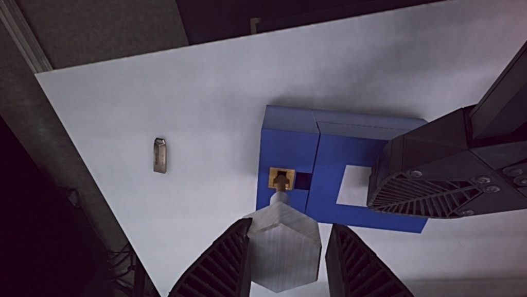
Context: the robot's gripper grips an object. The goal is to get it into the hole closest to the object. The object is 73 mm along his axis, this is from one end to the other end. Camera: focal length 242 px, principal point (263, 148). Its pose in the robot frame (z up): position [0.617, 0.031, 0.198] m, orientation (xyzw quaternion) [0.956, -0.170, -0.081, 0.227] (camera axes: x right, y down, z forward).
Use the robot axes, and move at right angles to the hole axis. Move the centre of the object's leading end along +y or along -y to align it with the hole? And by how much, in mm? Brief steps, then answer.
Move right ≈ -0.3 mm, along [0.94, -0.35, 0.00]
Move farther from the camera ≈ 4.0 mm, along [-0.35, -0.94, 0.00]
y: -0.3 × -0.35 + 4.0 × -0.94 = -3.7 mm
Answer: 3.7 mm -y
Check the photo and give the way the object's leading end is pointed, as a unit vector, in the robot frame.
[-0.01, -0.07, -1.00]
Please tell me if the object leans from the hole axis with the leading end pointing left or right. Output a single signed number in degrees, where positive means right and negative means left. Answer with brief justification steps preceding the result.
Leading end at (281, 176)
50 mm back along its center line: (279, 225)
If it were straight, that would be at (280, 230)
The difference has a component of 1.4 px left
At about 1.93 px/mm, that's 1.4 / 1.93 = 0.7 mm
Its tail end leans asin(0.7 / 50) = 1° that way, so its leading end points right
Answer: +1
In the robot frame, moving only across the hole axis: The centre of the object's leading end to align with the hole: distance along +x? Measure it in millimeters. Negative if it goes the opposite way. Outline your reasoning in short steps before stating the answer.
Move right ≈ -0.3 mm, along [0.94, -0.35, 0.00]
Move farther from the camera ≈ 4.0 mm, along [-0.35, -0.94, 0.00]
x: -0.3 × 0.94 + 4.0 × -0.35 = -1.7 mm
Answer: -1.7
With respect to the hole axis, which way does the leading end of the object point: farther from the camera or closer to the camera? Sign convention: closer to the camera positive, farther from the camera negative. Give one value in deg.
-4
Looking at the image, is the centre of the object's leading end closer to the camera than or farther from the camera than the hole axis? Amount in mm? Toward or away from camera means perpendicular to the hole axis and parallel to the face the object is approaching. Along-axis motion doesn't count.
4.0 mm closer
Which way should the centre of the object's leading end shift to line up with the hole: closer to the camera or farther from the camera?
Farther
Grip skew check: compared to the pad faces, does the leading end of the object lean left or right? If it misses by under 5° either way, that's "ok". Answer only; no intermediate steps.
ok
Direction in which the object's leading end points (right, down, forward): [0.09, -0.40, 0.91]
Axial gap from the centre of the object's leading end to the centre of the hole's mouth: 2.7 mm
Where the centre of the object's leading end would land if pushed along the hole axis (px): (281, 174)
